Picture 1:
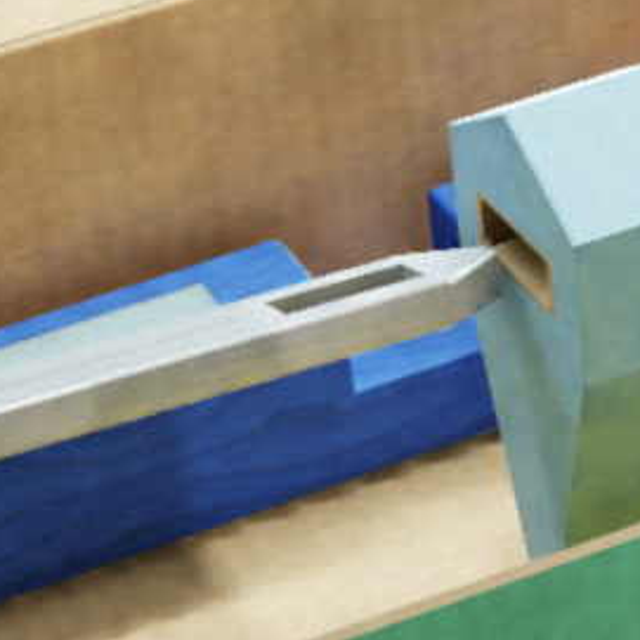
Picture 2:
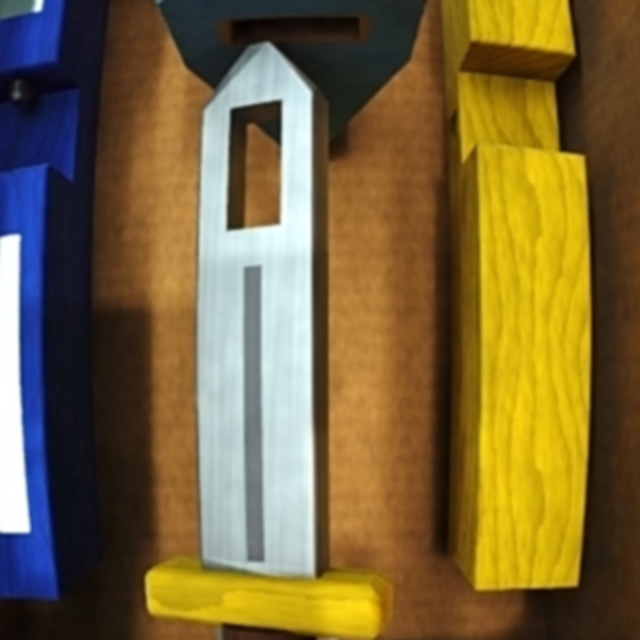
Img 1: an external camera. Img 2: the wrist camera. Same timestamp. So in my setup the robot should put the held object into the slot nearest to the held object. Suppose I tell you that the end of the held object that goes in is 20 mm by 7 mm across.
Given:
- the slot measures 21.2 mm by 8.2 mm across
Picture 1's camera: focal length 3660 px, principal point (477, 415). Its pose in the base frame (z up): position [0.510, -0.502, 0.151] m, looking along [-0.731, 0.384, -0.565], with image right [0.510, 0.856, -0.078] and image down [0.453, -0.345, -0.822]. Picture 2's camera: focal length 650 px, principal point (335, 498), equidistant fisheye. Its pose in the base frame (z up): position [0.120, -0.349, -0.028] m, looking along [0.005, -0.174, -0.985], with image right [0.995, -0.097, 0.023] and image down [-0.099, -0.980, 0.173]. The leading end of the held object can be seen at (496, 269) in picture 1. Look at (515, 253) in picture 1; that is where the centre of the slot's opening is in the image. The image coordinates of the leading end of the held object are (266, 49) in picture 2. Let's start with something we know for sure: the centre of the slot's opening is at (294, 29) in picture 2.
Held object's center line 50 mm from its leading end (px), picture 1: (173, 362)
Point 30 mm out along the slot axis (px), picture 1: (323, 316)
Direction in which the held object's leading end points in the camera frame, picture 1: [0.90, -0.27, 0.33]
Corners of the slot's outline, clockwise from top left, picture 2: (225, 20), (361, 16), (359, 41), (231, 44)
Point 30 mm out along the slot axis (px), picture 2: (294, 196)
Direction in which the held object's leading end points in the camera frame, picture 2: [0.00, -0.99, -0.14]
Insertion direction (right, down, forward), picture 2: [-0.01, -0.98, -0.17]
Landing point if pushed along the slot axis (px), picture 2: (266, 45)
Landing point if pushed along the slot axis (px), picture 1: (502, 267)
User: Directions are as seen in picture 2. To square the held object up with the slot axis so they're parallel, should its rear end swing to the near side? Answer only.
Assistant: No
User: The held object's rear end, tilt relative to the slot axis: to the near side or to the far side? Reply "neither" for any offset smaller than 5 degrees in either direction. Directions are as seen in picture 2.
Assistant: neither
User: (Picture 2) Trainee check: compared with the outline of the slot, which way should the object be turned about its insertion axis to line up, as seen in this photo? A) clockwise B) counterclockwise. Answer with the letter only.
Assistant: A
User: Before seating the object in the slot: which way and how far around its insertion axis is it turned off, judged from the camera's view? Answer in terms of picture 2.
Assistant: counterclockwise 17°
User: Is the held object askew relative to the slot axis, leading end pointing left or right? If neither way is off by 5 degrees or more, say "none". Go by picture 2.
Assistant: none
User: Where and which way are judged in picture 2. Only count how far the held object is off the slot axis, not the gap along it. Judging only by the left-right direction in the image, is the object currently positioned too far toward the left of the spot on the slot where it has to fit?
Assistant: Yes
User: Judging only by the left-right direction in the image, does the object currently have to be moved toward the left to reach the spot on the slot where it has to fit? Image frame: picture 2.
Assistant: No
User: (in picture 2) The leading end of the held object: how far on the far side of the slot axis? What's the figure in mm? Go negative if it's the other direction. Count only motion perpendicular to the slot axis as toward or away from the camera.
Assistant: 5.3
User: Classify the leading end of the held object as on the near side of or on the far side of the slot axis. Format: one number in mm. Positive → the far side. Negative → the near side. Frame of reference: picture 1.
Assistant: 6.9
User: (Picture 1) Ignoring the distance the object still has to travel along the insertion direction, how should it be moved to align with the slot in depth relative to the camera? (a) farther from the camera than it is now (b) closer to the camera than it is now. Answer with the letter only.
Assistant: b
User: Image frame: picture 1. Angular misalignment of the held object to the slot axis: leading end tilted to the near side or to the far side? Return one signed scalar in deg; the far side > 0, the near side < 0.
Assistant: 1
